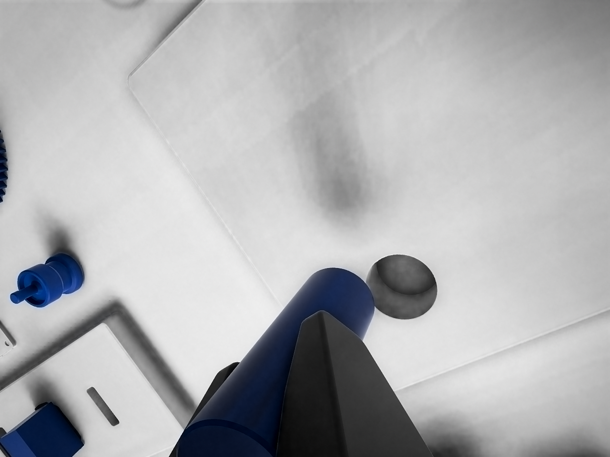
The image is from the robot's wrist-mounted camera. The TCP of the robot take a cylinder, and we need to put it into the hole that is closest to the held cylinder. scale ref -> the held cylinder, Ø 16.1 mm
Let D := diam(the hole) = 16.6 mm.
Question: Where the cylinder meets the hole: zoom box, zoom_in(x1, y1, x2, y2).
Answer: zoom_in(160, 87, 530, 457)
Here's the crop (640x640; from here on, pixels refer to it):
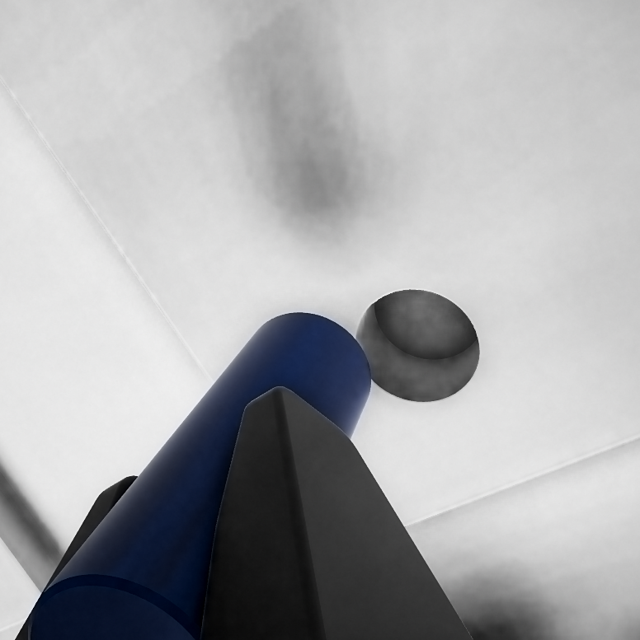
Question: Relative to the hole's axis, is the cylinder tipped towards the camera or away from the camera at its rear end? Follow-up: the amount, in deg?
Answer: 0°
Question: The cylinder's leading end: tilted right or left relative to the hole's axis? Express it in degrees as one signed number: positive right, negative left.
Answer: 0
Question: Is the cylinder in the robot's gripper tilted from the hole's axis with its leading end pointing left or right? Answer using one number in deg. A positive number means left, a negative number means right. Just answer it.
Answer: 0
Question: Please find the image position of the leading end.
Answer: (307, 371)
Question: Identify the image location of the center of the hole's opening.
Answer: (416, 346)
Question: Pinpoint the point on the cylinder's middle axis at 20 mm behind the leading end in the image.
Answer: (256, 456)
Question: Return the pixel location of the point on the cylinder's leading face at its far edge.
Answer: (286, 421)
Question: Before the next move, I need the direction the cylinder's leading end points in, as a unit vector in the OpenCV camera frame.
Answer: [0.33, -0.30, 0.90]
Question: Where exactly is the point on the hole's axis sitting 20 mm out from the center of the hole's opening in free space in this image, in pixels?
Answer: (391, 418)
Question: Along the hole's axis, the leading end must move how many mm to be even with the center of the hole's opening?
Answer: 15.9 mm
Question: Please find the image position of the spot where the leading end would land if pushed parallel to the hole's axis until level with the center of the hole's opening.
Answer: (336, 321)
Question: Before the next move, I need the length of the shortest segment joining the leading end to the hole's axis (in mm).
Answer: 11.5
